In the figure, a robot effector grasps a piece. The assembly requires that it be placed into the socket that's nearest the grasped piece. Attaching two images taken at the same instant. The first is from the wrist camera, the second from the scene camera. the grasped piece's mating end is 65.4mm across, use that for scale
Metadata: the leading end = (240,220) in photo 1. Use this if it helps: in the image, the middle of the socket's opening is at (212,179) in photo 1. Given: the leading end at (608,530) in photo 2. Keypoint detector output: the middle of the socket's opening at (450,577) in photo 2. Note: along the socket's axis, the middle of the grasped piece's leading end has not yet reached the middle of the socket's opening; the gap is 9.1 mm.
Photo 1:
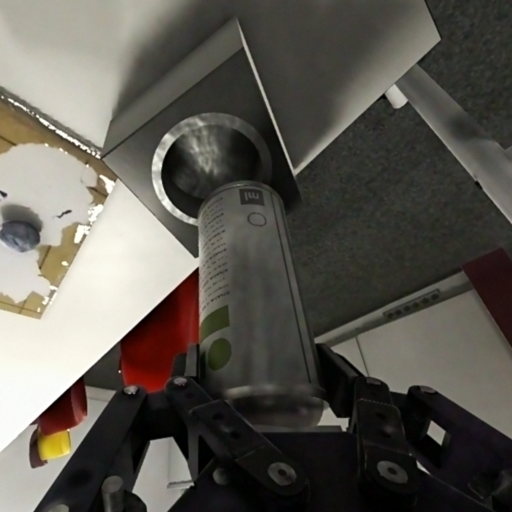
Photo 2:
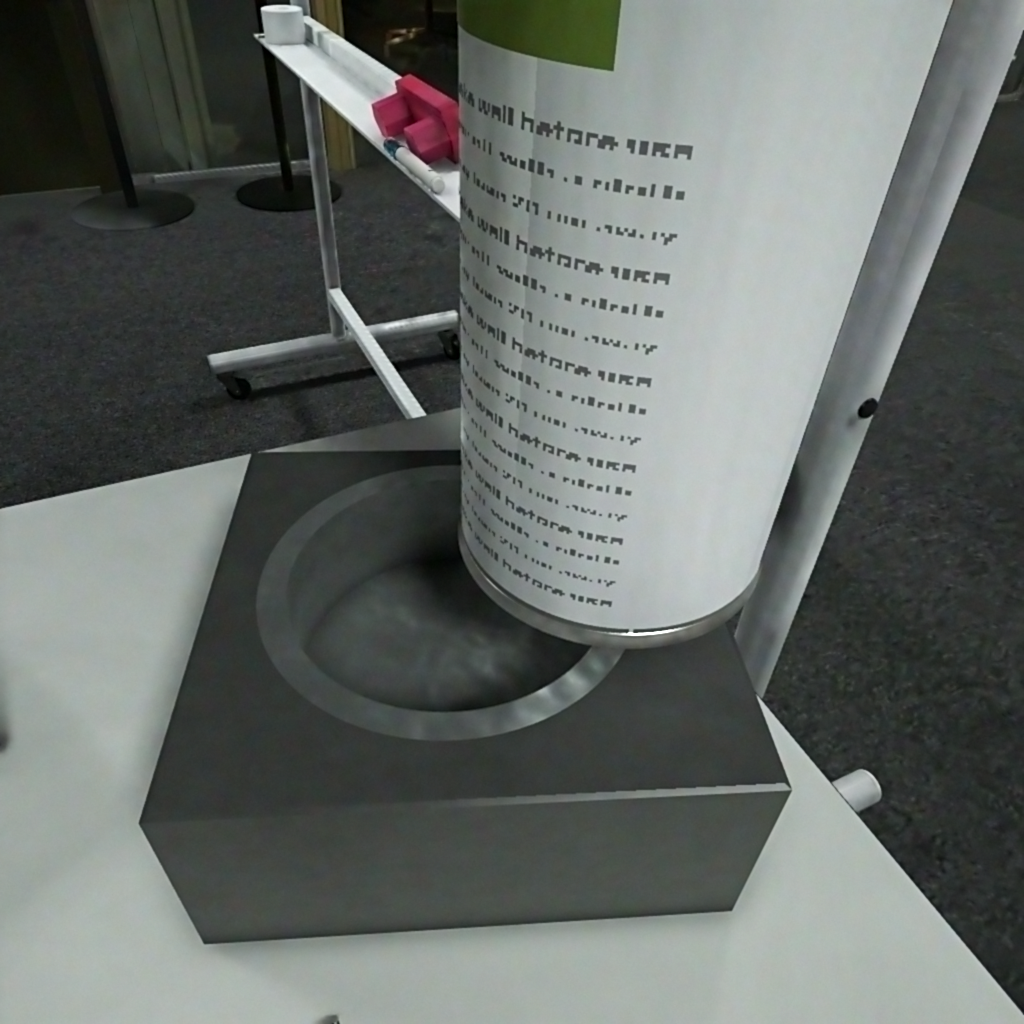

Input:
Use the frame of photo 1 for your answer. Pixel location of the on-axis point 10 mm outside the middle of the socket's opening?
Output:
(212,188)
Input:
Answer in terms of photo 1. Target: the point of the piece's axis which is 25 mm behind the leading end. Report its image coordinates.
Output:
(243,244)
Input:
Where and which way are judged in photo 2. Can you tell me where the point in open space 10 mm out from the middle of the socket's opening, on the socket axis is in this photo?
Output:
(449,544)
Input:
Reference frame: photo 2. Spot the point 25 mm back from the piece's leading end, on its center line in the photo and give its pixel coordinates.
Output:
(623,437)
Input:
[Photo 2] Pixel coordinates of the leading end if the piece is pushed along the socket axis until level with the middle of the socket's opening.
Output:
(603,561)
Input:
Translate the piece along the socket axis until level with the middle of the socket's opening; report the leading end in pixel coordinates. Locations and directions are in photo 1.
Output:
(239,212)
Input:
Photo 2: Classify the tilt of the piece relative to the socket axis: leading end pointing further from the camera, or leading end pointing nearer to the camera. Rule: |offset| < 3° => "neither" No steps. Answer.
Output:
neither
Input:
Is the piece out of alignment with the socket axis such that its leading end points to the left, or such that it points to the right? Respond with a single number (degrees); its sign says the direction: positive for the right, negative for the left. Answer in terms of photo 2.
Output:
0
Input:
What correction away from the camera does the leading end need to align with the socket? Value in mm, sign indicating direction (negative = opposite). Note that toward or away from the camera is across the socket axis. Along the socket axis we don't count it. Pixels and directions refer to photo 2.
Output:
-8.7
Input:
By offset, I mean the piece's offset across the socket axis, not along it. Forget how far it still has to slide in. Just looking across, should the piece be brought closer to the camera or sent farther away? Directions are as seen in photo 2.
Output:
closer
